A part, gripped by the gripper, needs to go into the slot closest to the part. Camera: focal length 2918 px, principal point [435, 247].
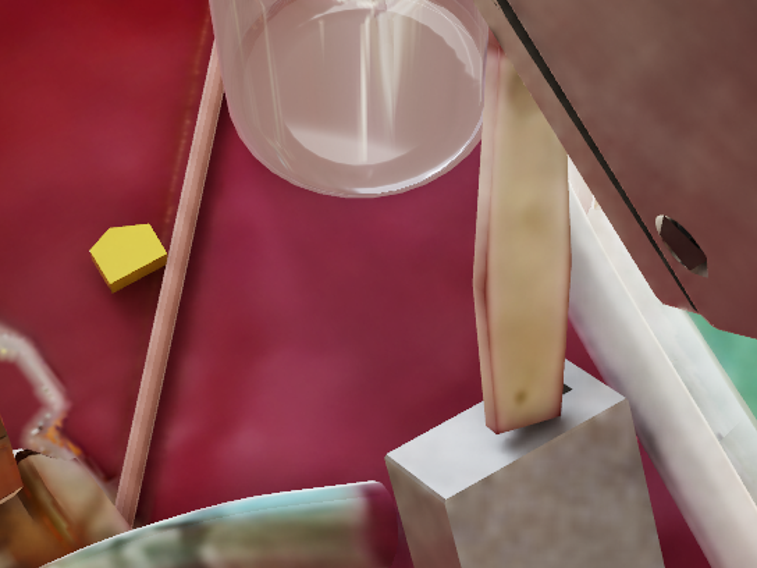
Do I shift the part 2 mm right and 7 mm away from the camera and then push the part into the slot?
Not yet. Tilt the part's rear end 13° left and 6° towards the camera, pivoting on its leading end. Turn it 3° counterclockwise, as seen from its rear end. Then make that move, and push it straight in.
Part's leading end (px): [523, 422]
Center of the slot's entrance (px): [529, 404]
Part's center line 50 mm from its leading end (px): [526, 143]
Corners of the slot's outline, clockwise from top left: [485, 420], [558, 379], [572, 389], [499, 430]
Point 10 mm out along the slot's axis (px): [517, 356]
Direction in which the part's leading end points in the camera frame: [0.00, 0.92, 0.40]
